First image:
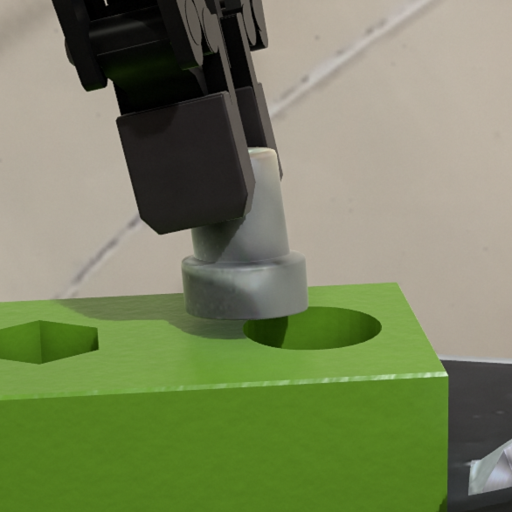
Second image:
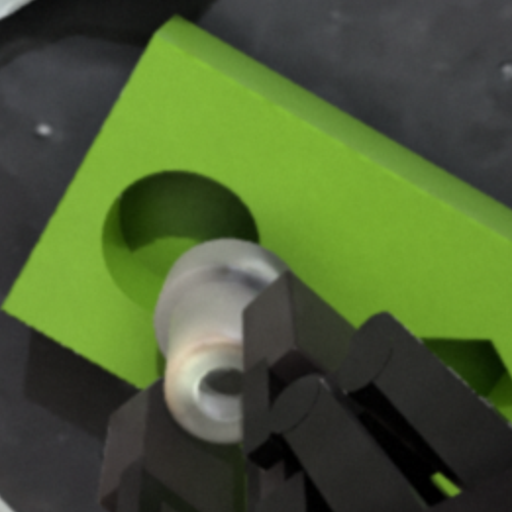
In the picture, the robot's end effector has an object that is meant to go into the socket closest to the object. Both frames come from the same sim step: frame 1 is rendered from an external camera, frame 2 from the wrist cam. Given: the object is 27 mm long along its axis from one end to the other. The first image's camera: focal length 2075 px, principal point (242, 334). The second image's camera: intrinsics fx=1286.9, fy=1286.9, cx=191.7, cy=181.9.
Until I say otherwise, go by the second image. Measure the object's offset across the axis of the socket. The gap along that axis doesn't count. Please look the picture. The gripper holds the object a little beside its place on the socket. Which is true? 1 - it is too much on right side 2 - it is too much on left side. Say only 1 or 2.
1
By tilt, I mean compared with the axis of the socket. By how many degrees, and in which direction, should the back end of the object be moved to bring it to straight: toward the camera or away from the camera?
8°, toward the camera
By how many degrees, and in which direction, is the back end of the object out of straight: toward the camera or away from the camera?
8°, away from the camera
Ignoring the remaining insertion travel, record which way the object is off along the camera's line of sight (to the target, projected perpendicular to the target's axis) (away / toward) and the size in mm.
Away, 5 mm
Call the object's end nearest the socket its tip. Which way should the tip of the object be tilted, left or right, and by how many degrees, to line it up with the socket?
Left, 2 degrees
